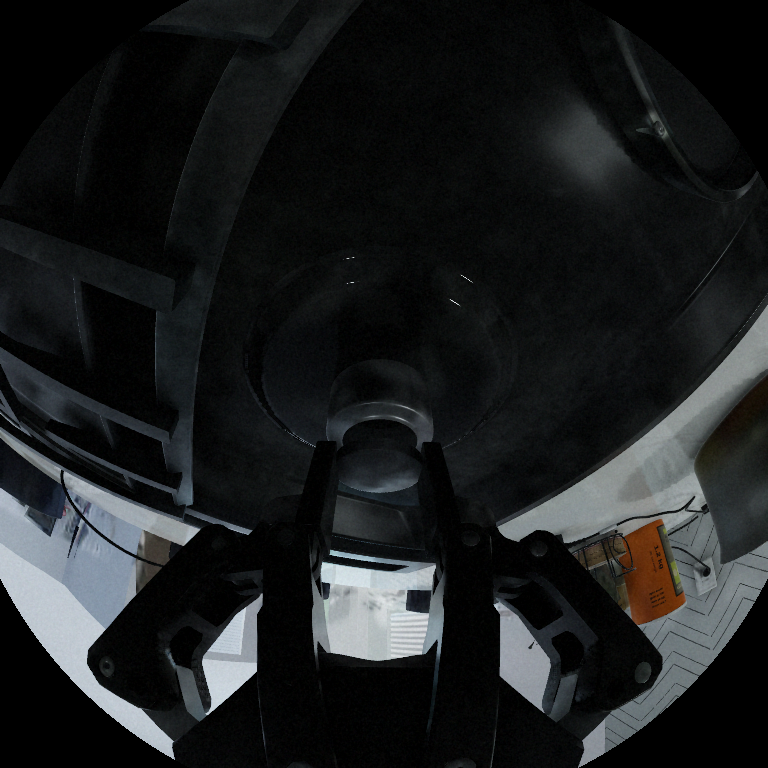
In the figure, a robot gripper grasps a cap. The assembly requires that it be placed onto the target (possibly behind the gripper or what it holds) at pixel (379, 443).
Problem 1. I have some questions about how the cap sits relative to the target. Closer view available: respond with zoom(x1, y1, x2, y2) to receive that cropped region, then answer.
zoom(300, 390, 450, 540)
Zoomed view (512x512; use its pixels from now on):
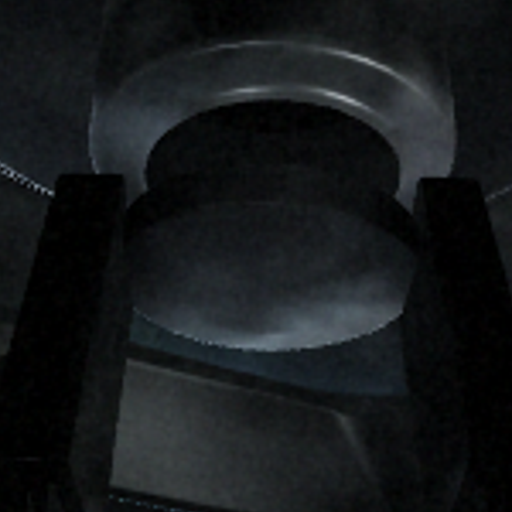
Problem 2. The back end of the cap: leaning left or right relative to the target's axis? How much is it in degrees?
0°
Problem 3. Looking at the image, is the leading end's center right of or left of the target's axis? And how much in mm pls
0 mm
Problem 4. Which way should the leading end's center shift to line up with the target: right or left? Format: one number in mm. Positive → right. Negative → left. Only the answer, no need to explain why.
0
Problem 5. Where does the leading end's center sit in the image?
(268, 244)
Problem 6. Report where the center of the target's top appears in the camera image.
(271, 181)
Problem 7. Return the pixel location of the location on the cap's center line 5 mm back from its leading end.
(267, 282)
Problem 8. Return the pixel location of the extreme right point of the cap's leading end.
(419, 245)
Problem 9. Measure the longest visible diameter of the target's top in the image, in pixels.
271
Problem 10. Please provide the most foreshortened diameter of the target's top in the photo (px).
155
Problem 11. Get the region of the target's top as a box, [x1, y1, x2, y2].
[136, 95, 408, 249]
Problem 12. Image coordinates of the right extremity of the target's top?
(407, 181)
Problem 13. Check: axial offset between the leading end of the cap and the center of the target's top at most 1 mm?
no
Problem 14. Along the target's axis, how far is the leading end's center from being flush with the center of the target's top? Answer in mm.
9 mm
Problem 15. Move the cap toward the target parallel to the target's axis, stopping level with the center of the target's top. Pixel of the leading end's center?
(269, 180)
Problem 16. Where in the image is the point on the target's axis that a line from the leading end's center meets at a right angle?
(271, 245)
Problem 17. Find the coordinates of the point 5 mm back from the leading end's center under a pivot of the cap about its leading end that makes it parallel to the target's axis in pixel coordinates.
(268, 282)
